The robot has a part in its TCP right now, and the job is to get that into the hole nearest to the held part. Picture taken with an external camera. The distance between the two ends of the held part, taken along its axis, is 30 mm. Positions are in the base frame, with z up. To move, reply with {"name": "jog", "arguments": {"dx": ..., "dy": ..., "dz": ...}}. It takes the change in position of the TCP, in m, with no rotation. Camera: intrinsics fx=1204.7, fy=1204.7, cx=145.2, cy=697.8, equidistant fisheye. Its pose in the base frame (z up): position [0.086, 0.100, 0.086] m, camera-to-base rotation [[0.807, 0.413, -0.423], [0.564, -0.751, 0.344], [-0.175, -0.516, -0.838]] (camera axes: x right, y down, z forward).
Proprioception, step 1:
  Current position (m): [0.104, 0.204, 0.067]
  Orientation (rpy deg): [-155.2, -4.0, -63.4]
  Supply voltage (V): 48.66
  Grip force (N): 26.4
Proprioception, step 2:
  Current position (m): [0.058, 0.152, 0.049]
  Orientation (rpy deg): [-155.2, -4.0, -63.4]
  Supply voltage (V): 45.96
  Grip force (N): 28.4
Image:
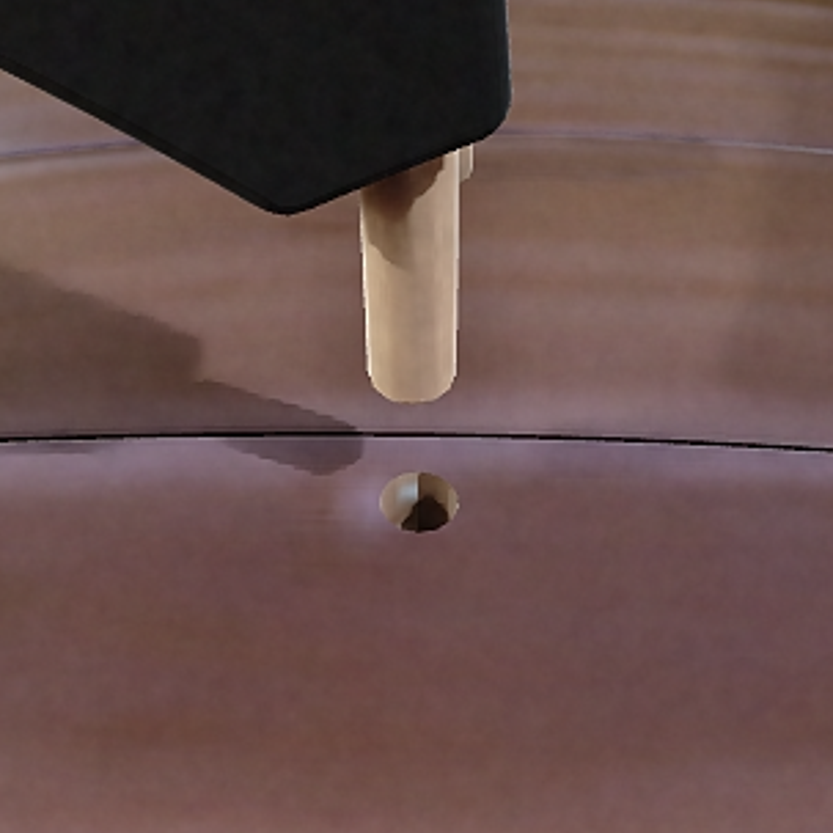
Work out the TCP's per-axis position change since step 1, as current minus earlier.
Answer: [-0.046, -0.052, -0.018]
